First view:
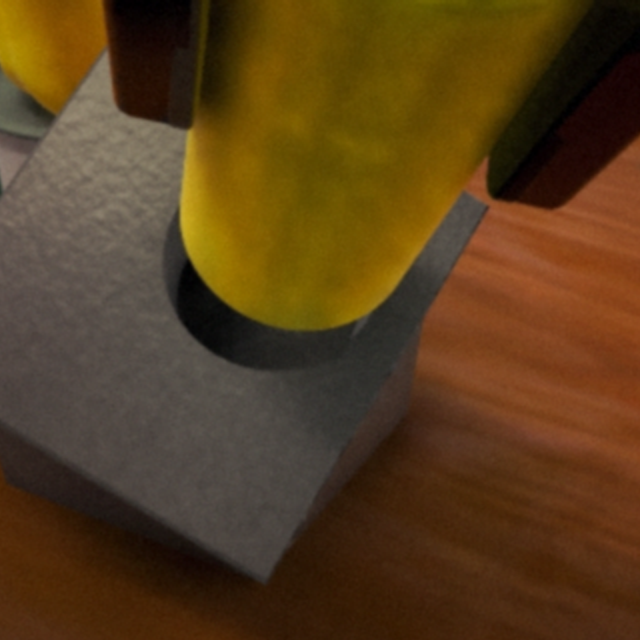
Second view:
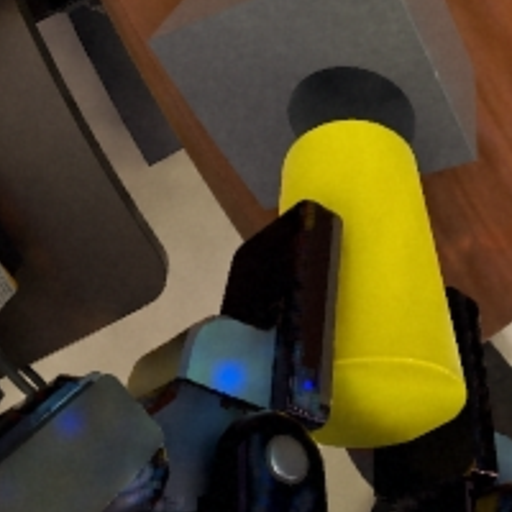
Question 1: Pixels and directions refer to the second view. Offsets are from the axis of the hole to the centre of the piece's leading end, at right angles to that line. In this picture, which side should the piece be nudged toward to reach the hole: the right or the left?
It should be nudged toward the left.
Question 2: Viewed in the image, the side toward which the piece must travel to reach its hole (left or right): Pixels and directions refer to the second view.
Left
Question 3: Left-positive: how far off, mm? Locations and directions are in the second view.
-2.6 mm
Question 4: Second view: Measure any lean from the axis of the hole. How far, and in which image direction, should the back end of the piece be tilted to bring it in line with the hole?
10° to the left
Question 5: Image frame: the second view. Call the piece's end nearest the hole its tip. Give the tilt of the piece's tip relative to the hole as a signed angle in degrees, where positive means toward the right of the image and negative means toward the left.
-10°
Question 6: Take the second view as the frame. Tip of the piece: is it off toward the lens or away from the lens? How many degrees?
Away from the lens, 7°
